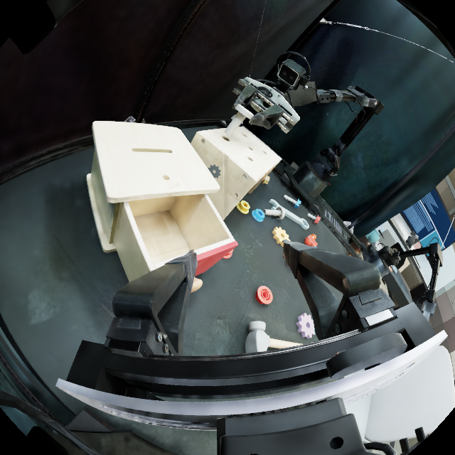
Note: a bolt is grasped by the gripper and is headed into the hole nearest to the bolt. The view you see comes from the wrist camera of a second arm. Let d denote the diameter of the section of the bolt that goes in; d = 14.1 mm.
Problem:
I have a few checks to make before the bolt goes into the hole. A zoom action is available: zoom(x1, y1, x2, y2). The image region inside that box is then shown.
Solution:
zoom(180, 80, 280, 180)
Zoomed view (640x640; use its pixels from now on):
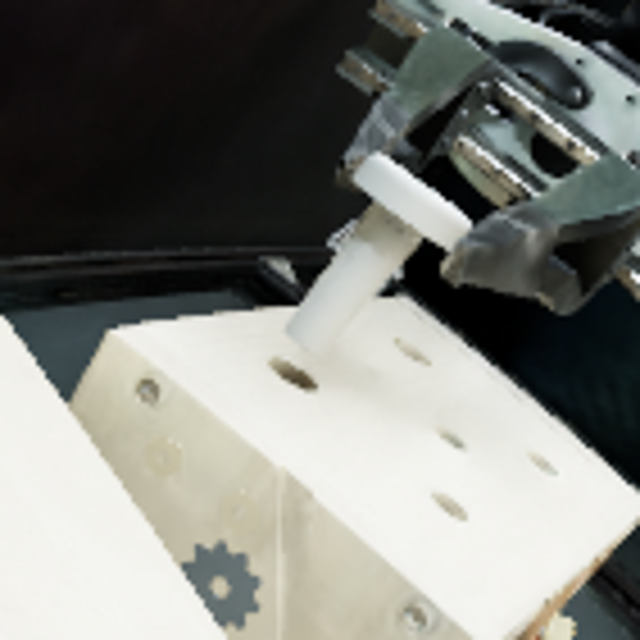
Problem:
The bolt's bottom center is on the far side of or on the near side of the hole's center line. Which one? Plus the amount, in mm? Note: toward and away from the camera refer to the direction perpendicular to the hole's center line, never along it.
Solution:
Unclear from this view: somewhere between 14.0 mm to the near side and 2.0 mm to the far side. I'd look again from closer, or from another side.
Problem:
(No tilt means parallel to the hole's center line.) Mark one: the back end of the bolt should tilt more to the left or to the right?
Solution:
left
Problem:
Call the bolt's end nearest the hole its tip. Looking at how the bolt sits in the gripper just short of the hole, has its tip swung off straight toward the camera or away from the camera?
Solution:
Its tip has swung 7° toward the camera.
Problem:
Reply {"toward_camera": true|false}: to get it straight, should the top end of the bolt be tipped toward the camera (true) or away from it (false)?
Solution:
{"toward_camera": true}
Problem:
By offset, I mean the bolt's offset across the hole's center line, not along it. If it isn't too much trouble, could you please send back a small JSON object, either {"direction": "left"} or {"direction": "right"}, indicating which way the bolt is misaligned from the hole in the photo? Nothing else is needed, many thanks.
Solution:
{"direction": "left"}
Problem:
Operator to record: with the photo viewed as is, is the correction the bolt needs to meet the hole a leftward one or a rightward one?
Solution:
Rightward
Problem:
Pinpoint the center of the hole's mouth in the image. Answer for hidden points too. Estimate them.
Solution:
(292, 374)
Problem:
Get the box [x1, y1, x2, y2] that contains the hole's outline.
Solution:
[267, 357, 317, 391]
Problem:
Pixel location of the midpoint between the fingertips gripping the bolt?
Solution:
(400, 210)
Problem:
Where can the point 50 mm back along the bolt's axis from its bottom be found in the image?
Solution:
(411, 203)
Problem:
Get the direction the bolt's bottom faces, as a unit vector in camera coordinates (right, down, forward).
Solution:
[-0.58, 0.62, 0.53]
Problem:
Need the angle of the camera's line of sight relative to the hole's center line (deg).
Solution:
70 deg
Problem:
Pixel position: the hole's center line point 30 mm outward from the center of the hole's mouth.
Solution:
(350, 291)
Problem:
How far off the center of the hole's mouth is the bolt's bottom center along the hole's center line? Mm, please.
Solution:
10.3 mm
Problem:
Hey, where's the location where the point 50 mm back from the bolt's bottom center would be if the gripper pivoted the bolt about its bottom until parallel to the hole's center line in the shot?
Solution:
(402, 200)
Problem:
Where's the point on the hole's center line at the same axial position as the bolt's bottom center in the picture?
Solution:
(312, 346)
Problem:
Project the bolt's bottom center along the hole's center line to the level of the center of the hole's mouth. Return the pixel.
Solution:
(283, 371)
